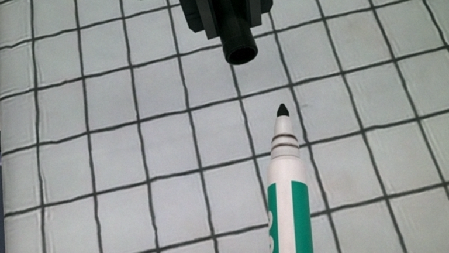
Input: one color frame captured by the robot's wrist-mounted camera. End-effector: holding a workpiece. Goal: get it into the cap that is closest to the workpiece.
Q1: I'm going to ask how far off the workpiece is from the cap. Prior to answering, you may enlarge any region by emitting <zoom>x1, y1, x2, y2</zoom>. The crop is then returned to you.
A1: <zoom>160, 10, 340, 190</zoom>
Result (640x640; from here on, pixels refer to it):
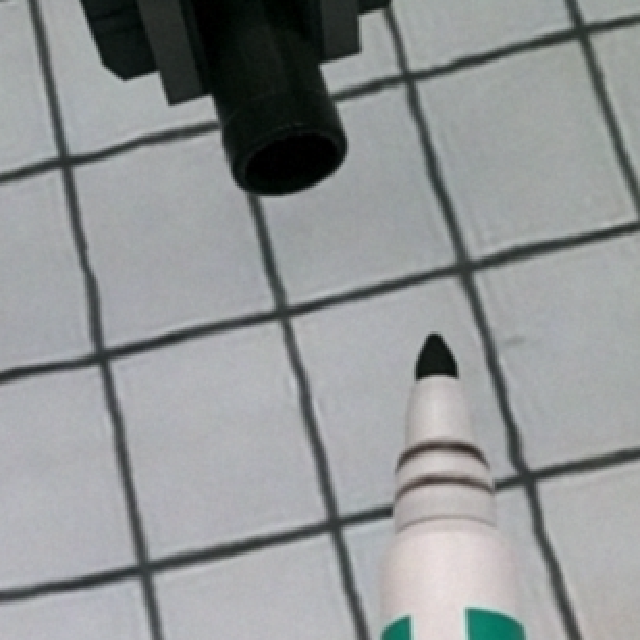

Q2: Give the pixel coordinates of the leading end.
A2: x=434, y=335

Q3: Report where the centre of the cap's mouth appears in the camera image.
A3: x=291, y=163

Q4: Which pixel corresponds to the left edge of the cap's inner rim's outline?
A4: x=245, y=179

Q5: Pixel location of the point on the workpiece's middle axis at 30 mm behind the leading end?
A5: x=447, y=551

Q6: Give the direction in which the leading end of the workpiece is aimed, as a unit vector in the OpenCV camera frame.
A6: [0.01, -0.85, 0.52]

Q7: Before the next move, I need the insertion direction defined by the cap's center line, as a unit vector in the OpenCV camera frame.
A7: [-0.24, -0.87, 0.42]

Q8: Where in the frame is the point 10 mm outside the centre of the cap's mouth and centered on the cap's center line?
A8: x=310, y=226

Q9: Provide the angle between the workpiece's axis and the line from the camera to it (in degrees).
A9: 56°

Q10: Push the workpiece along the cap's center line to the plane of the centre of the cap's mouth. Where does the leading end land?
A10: x=366, y=134

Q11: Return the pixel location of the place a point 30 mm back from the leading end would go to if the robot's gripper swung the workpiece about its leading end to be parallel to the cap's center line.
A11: x=507, y=555

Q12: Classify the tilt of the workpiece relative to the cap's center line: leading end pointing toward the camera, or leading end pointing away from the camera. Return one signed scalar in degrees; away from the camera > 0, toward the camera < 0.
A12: 9

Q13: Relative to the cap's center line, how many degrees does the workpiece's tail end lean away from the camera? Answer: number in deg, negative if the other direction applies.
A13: -9

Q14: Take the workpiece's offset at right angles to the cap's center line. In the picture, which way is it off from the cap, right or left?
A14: right

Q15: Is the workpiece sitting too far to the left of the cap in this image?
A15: No

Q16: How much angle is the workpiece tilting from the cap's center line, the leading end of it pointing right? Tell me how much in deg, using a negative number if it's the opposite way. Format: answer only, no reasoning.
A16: 13

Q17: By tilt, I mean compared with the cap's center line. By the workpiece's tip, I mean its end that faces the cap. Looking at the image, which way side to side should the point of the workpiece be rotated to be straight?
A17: Left
